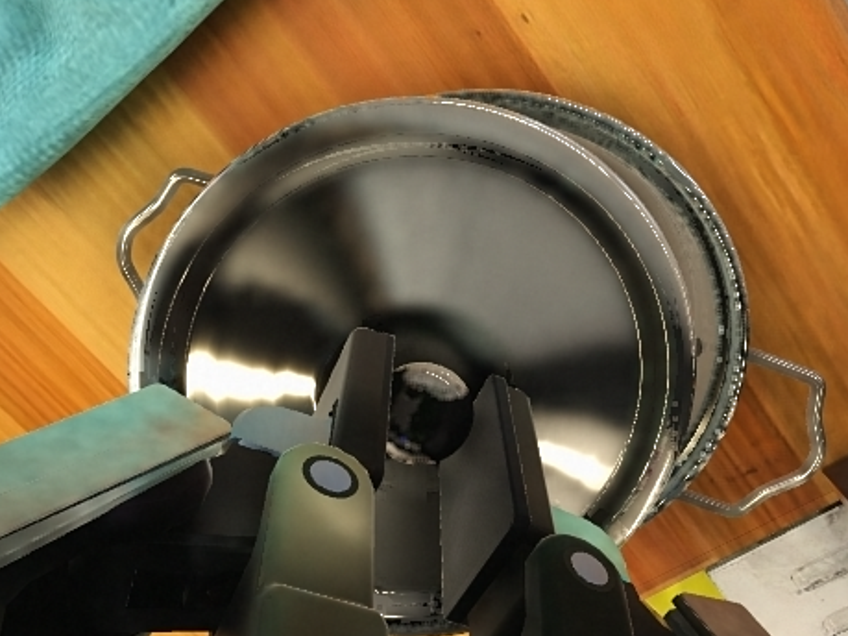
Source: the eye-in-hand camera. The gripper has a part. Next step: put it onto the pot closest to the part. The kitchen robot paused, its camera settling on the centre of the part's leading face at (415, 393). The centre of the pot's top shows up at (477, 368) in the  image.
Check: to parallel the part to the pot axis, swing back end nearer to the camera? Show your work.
If it were straight, the part would be seen about 26° from end-on
It's seen about 19° from end-on
Its back end leans 26 - 19 = 7° nearer to the camera, so its leading end points further from the camera
Answer: no
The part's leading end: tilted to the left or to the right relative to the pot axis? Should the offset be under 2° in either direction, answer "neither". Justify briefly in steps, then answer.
Leading end at (415, 393)
10 mm back along its center line: (420, 412)
If it were straight, that would be at (412, 419)
The difference has a component of 7.9 px to the right
At about 5.98 px/mm, that's 7.9 / 5.98 = 1.3 mm
Its back end leans asin(1.3 / 10) = 7° that way, so its leading end points to the left
Answer: left
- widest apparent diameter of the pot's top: 531 px
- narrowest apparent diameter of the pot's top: 486 px
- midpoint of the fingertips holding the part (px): (417, 407)
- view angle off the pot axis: 24°
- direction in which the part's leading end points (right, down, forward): [-0.05, -0.32, 0.95]
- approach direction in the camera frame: [0.08, -0.43, 0.90]
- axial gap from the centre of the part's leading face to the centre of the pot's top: 11.4 mm
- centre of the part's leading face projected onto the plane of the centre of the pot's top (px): (419, 366)
